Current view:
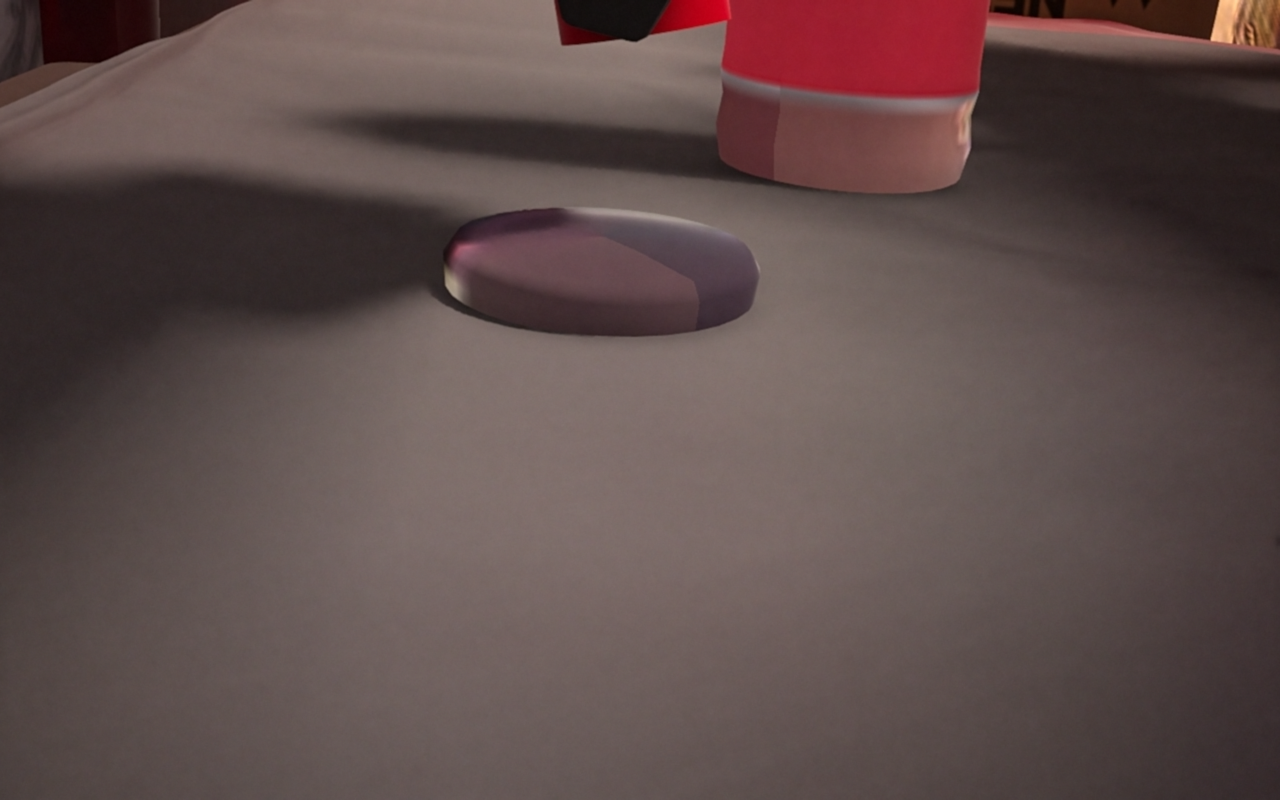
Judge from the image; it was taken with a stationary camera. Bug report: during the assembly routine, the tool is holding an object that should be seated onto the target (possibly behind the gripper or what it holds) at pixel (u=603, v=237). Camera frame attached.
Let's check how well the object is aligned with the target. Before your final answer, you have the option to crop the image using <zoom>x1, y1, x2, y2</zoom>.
<zoom>370, 0, 920, 550</zoom>
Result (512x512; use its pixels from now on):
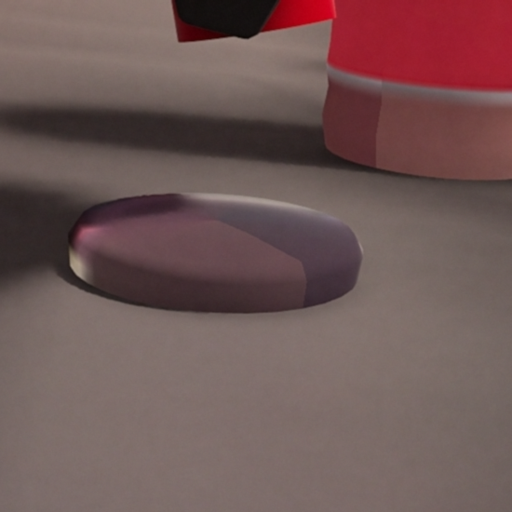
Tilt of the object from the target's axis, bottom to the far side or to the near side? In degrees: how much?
Near side, 4.0°
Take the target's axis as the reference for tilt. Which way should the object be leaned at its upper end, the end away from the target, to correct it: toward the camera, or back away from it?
Toward the camera
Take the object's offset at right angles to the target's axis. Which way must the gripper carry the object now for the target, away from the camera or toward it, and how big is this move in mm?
Toward the camera, 14.8 mm.
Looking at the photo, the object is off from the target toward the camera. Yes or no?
No
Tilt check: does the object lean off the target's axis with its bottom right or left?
Right
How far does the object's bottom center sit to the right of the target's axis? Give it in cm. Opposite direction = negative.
0.52
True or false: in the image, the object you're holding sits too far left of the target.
False
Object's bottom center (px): (256, 29)
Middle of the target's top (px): (217, 220)
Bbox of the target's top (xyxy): [78, 188, 352, 259]
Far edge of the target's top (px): (220, 189)
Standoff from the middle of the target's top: 3.34 cm
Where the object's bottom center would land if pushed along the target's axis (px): (245, 203)
